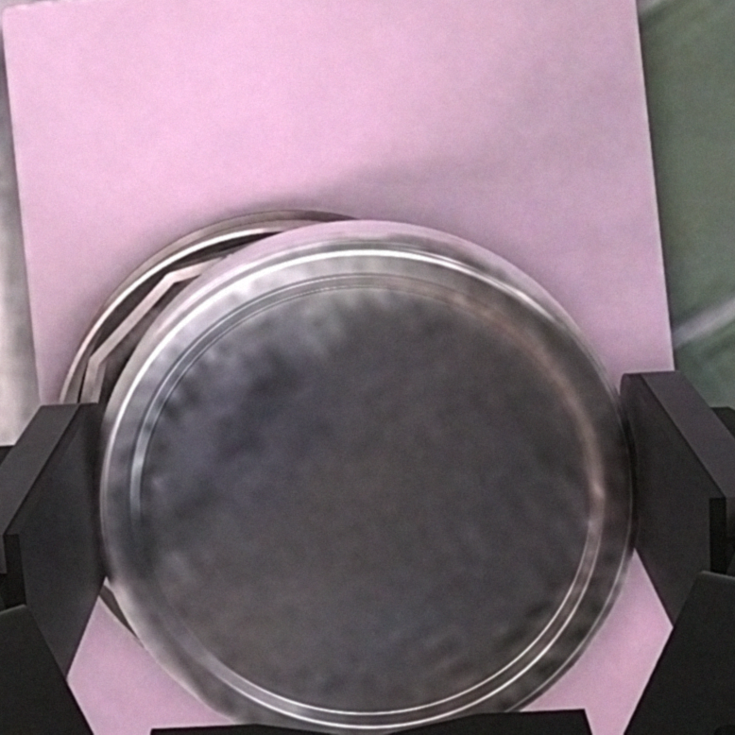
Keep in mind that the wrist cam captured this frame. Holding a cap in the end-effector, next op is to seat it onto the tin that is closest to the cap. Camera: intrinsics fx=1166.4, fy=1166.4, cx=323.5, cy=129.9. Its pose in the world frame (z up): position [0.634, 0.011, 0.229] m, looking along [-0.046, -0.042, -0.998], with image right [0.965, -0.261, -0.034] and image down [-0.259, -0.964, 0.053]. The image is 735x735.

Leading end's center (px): (363, 475)
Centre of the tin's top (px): (290, 466)
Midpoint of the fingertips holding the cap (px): (363, 460)
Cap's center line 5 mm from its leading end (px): (364, 492)
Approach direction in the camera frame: [0.03, -0.05, 1.00]
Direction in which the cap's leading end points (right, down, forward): [0.02, -0.13, 0.99]
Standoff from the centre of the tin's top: 4.3 mm
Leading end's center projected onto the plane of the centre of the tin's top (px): (363, 463)
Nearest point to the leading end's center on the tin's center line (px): (288, 478)

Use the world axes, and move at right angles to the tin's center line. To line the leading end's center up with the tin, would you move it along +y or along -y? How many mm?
+y, 2.1 mm

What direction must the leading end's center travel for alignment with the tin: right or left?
Left

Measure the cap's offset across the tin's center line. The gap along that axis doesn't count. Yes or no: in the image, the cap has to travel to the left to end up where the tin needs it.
Yes

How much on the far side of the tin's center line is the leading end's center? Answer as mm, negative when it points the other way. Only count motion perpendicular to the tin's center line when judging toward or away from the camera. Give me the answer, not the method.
-1.3

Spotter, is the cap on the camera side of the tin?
Yes

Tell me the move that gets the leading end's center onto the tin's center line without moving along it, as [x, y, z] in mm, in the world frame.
[-9.5, 2.1, 0.0]

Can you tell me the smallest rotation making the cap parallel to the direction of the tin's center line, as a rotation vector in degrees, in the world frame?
[-4, 1, 0]

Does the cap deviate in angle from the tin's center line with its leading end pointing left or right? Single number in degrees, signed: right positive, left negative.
-1

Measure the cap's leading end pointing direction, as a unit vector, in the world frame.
[0.01, 0.07, -1.00]

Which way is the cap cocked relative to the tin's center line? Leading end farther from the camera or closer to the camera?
Closer

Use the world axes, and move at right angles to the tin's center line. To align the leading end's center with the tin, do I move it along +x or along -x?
-x
